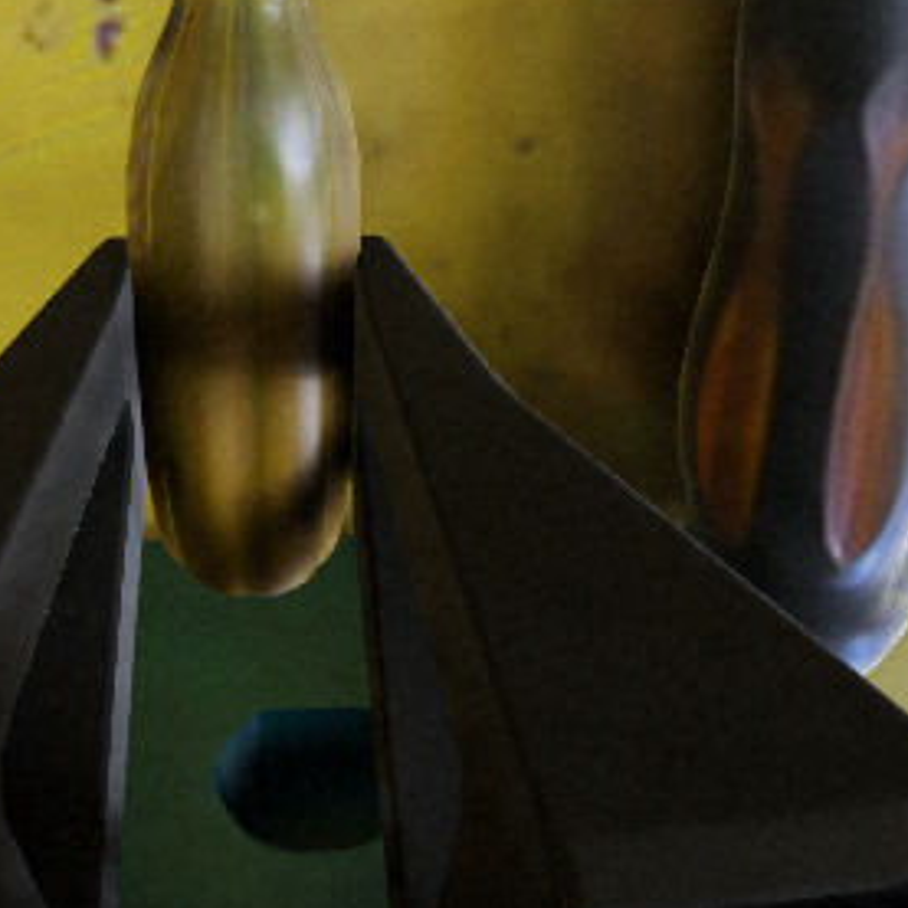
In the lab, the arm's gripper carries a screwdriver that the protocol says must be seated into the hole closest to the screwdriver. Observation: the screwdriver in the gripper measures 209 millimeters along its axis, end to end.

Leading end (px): (253,566)
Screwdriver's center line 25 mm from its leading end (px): (242,341)
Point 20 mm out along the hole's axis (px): (312,647)
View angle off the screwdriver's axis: 53°
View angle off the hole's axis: 40°
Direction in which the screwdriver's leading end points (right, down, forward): [0.01, 0.90, 0.44]
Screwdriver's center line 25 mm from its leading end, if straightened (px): (240,351)
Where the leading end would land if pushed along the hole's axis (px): (265,755)
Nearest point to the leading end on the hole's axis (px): (310,582)

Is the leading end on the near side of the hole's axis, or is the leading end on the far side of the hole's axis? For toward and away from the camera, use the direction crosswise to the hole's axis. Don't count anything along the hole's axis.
Far side

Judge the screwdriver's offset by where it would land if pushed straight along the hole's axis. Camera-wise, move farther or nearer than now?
Nearer

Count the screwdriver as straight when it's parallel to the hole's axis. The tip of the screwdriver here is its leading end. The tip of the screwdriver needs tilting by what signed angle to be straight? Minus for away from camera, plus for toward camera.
-4°

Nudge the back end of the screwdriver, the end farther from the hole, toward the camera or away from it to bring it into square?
Toward the camera

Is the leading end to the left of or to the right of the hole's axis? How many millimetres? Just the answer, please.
5.6 mm left

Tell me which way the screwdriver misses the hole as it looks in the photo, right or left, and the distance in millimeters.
Left, 5.6 millimeters
